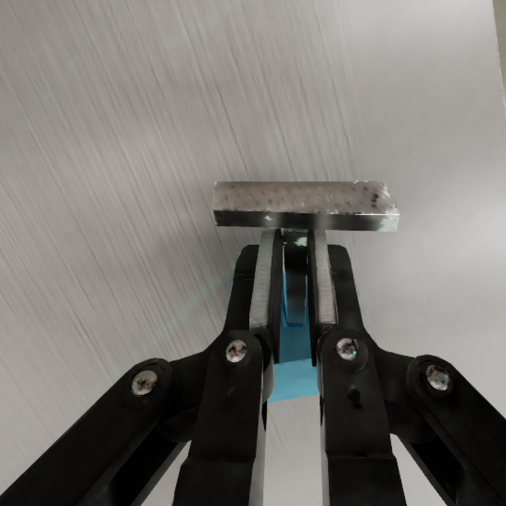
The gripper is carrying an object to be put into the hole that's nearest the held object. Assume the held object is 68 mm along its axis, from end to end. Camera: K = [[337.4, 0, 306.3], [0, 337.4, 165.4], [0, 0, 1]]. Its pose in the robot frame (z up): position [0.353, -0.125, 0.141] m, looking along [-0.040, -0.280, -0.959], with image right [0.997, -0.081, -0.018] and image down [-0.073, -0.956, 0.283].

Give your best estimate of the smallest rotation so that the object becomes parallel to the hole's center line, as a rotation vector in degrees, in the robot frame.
[3, -2, 5]
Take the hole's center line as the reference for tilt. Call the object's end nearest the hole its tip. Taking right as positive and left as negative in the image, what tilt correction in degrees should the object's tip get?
6°
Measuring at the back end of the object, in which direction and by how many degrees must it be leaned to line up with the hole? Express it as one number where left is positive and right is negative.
+6°
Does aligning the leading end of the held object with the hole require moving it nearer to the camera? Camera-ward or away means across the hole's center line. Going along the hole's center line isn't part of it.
no
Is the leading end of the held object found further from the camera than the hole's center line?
no
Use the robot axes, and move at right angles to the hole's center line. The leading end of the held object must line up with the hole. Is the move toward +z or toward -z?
-z
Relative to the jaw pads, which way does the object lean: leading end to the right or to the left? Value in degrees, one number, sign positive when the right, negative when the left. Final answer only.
0
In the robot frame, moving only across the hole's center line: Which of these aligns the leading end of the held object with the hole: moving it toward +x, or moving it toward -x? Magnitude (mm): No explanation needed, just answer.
-x, 2.6 mm
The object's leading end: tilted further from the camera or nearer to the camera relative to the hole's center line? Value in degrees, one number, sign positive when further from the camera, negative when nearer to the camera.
-1
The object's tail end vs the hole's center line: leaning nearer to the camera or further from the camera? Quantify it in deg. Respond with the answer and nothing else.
further, 1°
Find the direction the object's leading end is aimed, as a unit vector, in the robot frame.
[-0.09, -0.92, -0.37]
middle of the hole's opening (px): [290, 310]
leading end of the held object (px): [294, 308]
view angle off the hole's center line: 26°
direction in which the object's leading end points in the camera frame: [-0.01, 0.78, 0.62]
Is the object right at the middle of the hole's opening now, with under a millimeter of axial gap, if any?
no
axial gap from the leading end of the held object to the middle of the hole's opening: 7.1 mm
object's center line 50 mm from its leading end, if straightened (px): [279, 239]
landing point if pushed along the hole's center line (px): [296, 316]
